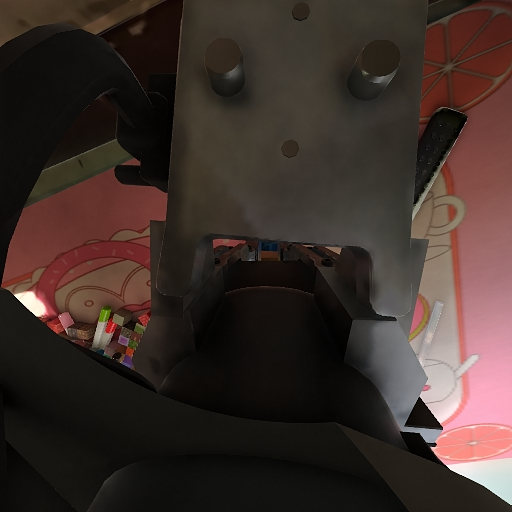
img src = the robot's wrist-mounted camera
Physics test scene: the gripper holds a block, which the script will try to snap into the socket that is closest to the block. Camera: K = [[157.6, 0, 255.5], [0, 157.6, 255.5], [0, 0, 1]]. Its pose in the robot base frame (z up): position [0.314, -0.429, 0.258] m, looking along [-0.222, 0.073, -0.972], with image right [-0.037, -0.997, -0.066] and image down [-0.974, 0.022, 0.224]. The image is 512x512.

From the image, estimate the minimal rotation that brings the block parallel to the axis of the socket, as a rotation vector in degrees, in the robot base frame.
[0, 1, 0]

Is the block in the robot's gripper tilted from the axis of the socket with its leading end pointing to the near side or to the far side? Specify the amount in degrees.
1 degree to the far side

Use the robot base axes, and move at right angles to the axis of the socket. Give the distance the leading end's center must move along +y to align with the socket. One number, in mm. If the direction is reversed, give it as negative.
0.4

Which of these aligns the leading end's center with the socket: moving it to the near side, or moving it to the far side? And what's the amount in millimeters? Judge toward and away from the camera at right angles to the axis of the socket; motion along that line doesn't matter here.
Hard to tell from this view: somewhere between 7.0 mm to the near side and 13.0 mm to the far side. A closer look or another angle would help.

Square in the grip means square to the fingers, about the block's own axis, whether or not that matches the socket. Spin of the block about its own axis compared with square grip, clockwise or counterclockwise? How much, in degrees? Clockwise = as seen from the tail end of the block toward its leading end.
17 degrees clockwise

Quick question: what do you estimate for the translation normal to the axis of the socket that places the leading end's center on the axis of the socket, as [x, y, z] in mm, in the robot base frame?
[0.0, 0.4, -4.4]

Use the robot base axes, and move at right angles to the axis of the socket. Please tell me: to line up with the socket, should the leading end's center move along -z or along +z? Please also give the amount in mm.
Unclear from this view: somewhere between 9.0 mm -z and 11.0 mm +z. A closer look or another angle would help.

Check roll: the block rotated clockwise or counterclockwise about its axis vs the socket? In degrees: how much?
18 degrees clockwise

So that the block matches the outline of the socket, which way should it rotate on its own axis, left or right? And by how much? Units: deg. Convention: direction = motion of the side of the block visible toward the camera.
18 degrees right

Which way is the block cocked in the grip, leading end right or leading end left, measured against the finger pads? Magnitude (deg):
Unclear from this view: somewhere between 25 degrees left and 11 degrees right. I'd look again from closer, or from another side.

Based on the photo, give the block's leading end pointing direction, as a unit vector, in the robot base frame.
[-1.00, 0.03, -0.02]

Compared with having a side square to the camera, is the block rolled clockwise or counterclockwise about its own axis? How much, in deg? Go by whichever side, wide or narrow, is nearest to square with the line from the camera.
17 degrees clockwise
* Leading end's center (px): (270, 249)
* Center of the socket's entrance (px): (270, 259)
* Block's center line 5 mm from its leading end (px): (270, 245)
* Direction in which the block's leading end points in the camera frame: [0.01, 0.97, 0.24]
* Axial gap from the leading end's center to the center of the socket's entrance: 13.6 mm
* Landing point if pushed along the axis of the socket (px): (270, 260)
